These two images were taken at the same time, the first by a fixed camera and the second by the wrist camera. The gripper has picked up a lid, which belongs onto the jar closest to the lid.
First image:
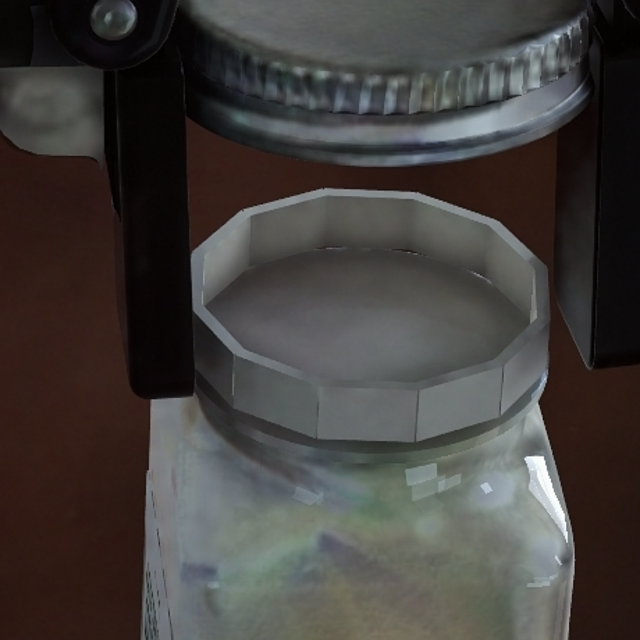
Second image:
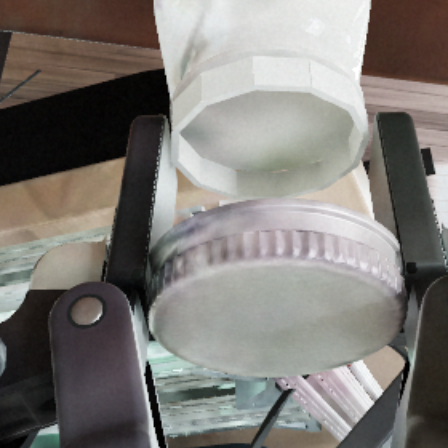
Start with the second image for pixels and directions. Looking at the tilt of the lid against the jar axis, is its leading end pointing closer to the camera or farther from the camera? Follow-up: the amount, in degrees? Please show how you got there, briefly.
Leading end at (274, 273)
10 mm back along its center line: (277, 326)
If it were straight, that would be at (278, 328)
The difference has a component of 2.0 px closer to the camera
At about 2.24 px/mm, that's 2.0 / 2.24 = 0.9 mm
Its back end leans asin(0.9 / 10) = 5° that way, so its leading end points farther from the camera
=> Farther, 5 degrees

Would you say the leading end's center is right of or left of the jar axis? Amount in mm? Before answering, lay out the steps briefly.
Leading end at (274, 273), jar at (269, 149)
Gap along the axis ≈ 25.9 mm
Pushed straight on, it lands at (267, 150)
Its miss has a component of 1.7 px left
Scale that way ≈ 5.19 px/mm
Offset = 1.7 / 5.19 = 0.3 mm
=> Left, 0.3 mm
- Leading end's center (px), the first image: (378, 71)
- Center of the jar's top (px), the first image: (369, 285)
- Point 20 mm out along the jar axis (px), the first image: (378, 121)
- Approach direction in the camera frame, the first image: [-0.02, 0.82, 0.57]
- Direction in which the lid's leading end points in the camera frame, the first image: [0.00, 0.87, 0.50]
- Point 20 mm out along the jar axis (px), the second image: (274, 241)
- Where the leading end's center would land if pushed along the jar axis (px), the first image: (366, 286)
